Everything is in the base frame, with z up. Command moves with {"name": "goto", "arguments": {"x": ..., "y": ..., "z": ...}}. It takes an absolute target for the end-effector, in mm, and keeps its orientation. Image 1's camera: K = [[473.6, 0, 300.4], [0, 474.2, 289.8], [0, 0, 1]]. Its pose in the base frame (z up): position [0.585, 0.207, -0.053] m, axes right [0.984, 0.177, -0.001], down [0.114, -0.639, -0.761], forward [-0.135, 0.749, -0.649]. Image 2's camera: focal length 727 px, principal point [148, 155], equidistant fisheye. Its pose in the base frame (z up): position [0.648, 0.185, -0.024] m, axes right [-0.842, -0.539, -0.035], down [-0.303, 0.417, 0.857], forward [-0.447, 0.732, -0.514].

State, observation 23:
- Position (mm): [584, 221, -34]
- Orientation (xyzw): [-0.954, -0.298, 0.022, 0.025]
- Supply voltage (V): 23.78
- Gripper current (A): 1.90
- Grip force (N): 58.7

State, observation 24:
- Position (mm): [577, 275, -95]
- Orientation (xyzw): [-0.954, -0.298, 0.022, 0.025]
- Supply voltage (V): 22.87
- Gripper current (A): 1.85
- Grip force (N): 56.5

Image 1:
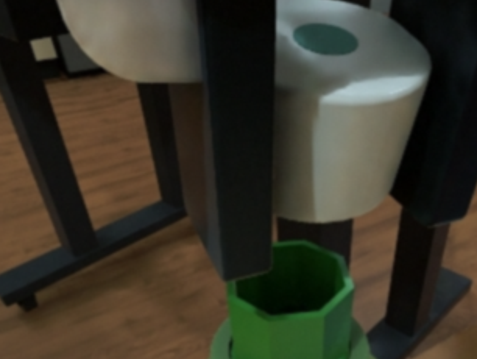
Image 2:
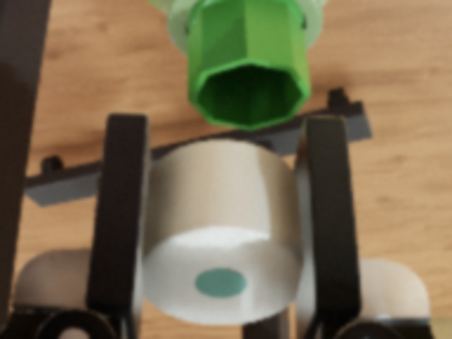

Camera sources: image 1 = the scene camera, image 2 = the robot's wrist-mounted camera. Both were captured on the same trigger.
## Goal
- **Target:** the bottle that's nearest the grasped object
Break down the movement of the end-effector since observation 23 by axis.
[-7, 54, -61]
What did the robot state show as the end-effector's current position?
[577, 275, -95]
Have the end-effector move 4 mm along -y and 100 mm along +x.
{"name": "goto", "arguments": {"x": 677, "y": 271, "z": -95}}
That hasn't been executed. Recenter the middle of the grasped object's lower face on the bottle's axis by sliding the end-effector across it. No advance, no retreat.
{"name": "goto", "arguments": {"x": 575, "y": 268, "z": -95}}
